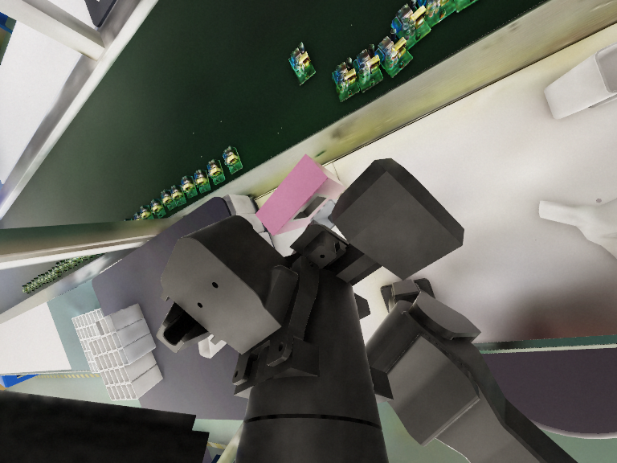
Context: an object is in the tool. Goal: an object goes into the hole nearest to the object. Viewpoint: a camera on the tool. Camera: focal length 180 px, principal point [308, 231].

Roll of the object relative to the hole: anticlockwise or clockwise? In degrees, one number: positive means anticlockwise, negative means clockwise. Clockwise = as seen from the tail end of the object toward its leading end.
7.5
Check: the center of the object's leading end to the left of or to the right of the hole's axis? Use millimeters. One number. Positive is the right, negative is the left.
14.1
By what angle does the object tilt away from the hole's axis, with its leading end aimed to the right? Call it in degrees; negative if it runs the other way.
1.5
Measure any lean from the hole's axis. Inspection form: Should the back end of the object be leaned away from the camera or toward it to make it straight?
The back end should be leaned 4.6° away from the camera.
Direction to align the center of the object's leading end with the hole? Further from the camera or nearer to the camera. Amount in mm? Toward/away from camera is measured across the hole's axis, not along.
Unclear from this view: somewhere between 2.0 mm nearer and 20.0 mm further. A closer look or another angle would help.
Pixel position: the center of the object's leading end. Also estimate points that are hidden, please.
[327, 208]
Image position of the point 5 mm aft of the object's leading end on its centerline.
[330, 212]
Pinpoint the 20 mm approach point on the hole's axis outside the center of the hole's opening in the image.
[321, 220]
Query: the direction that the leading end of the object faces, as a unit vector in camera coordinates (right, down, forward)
[-0.61, -0.76, 0.21]
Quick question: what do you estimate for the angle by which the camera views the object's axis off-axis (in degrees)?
76.2 deg
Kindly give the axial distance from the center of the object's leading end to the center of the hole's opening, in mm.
14.8 mm
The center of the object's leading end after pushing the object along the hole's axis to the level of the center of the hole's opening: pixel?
[319, 199]
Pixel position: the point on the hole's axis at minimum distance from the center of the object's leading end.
[319, 217]
